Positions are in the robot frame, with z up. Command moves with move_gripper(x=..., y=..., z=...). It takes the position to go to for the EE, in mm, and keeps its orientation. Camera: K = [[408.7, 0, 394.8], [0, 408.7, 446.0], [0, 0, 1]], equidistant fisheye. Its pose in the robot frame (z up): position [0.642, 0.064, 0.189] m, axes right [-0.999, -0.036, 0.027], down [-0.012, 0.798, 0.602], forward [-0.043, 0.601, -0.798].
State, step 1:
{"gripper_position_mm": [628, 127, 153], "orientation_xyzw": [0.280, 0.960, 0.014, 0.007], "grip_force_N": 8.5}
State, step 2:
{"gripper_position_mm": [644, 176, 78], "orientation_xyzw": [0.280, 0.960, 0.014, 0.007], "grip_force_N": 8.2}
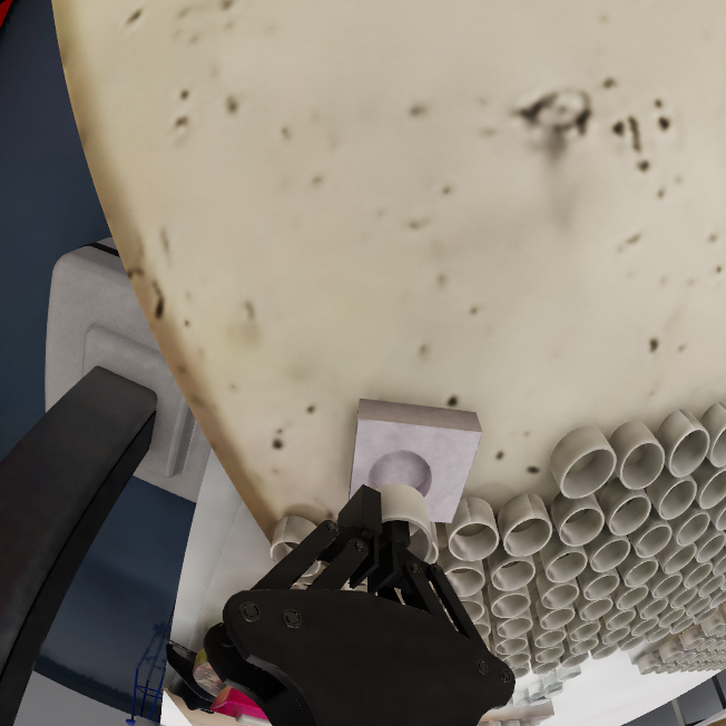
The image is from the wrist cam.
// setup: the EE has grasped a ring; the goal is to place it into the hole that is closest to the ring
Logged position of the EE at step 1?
[628, 127, 153]
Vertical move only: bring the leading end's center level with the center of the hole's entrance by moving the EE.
move_gripper(x=644, y=176, z=54)
